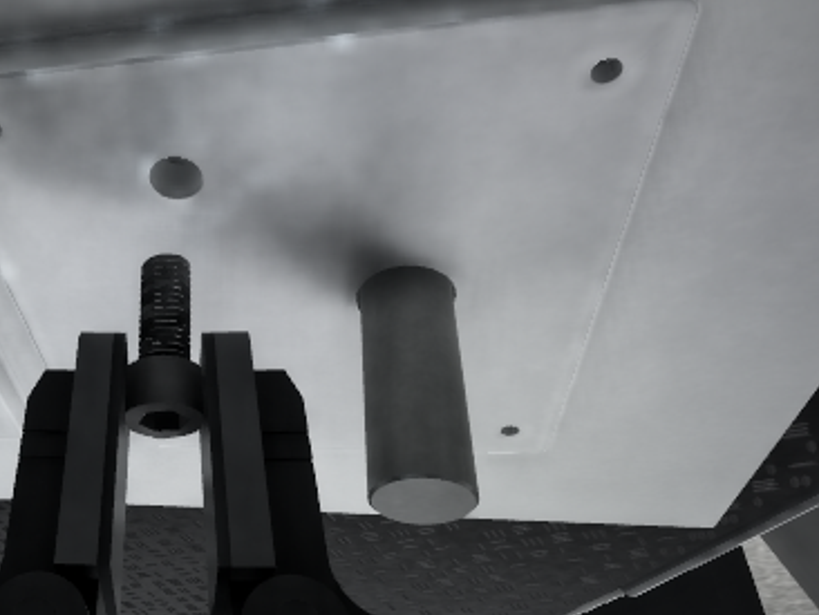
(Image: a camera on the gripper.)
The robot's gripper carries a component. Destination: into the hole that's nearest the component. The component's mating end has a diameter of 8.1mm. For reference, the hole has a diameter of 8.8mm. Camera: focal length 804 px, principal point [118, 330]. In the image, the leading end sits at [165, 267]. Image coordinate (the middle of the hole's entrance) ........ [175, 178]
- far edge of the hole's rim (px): [172, 198]
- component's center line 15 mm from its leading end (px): [164, 344]
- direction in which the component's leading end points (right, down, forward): [0.04, -0.85, 0.52]
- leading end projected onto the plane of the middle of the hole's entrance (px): [174, 216]
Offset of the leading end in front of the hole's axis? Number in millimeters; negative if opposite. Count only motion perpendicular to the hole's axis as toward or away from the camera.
-9
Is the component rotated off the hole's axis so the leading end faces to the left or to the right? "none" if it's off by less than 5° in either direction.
left
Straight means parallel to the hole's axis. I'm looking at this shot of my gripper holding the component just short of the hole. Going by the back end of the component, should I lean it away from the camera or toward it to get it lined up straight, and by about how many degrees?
Toward the camera, 7°
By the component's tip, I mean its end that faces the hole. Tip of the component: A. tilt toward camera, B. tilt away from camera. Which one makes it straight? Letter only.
B
